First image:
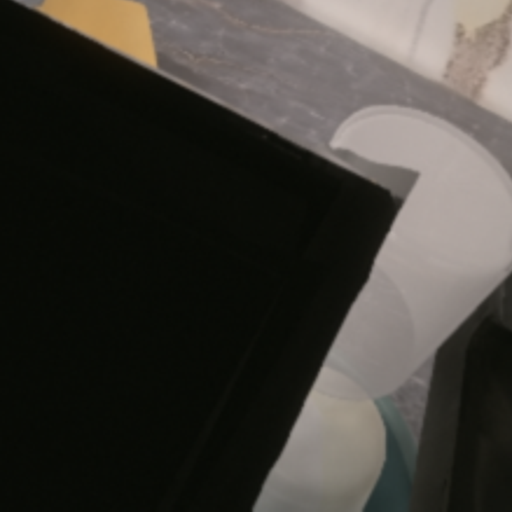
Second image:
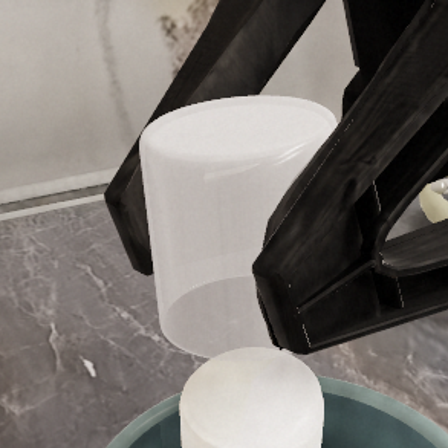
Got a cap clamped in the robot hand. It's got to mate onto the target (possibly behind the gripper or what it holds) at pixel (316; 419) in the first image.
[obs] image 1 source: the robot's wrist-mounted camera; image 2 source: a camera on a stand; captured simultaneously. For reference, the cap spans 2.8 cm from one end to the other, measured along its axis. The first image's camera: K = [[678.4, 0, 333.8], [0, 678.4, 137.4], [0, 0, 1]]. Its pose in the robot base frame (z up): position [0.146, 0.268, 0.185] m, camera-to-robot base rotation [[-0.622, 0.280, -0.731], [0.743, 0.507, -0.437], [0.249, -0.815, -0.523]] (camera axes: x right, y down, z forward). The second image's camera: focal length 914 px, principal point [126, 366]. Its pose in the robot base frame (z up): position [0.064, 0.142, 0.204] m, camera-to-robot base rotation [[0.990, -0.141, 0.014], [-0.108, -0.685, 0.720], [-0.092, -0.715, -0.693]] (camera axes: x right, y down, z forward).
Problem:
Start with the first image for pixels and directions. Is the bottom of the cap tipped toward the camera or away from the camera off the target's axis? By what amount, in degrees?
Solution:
away, 4°
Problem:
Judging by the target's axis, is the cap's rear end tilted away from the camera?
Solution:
no
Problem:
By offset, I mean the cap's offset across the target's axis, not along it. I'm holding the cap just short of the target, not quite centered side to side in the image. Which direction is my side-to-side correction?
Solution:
Rightward.
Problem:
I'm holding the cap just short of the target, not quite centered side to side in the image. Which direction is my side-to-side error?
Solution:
Leftward.
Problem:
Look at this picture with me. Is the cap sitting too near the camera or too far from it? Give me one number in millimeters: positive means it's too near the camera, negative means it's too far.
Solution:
-4 mm
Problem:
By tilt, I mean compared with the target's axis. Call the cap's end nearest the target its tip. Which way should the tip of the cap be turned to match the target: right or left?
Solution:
Right
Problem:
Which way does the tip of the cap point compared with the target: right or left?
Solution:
Left
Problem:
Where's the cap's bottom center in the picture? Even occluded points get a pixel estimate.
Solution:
[337, 311]
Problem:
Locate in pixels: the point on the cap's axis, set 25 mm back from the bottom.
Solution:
[426, 194]
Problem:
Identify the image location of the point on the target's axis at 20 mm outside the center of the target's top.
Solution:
[352, 327]
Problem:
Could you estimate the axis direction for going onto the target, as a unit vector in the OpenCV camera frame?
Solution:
[-0.25, 0.82, 0.52]
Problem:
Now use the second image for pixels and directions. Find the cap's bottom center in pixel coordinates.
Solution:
[248, 314]
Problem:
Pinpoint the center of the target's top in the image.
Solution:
[259, 379]
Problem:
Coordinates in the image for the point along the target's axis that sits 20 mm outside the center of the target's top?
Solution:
[260, 281]
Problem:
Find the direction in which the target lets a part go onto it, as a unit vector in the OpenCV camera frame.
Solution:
[0.09, 0.71, 0.69]
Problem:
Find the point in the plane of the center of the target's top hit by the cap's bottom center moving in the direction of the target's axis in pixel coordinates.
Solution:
[248, 399]
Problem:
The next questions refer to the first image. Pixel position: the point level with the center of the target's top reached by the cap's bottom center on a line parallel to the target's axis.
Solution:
[307, 391]
